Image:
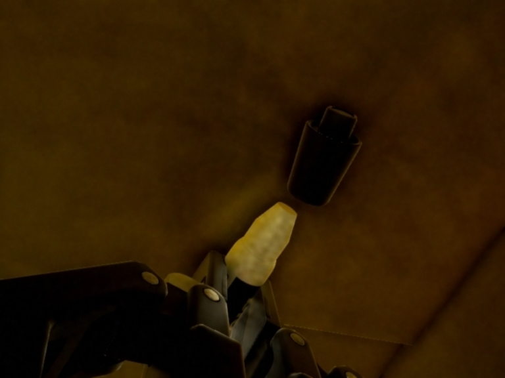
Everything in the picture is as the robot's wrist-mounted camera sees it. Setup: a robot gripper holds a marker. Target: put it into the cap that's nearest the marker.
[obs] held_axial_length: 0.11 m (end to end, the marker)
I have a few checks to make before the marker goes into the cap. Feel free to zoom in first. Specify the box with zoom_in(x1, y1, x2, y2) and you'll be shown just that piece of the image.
zoom_in(200, 120, 390, 310)
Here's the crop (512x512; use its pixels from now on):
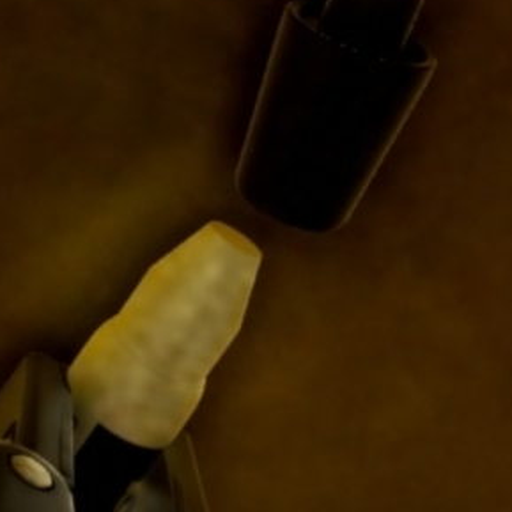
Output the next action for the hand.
Swing the marker's back end 12° right and 13° away from the camera, pivoting on its leading end. Move the marker 4.4 mm right and 1.7 mm away from the camera. Then guide it straight in.
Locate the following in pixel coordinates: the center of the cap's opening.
(290, 197)
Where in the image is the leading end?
(236, 239)
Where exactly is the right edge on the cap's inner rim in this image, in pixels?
(344, 219)
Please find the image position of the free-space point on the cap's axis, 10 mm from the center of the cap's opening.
(263, 260)
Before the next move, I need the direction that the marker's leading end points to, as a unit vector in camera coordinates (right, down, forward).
[0.53, -0.81, -0.25]
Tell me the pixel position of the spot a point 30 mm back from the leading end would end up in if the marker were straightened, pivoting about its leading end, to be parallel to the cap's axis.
(165, 411)
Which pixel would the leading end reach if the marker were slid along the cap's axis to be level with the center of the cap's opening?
(256, 188)
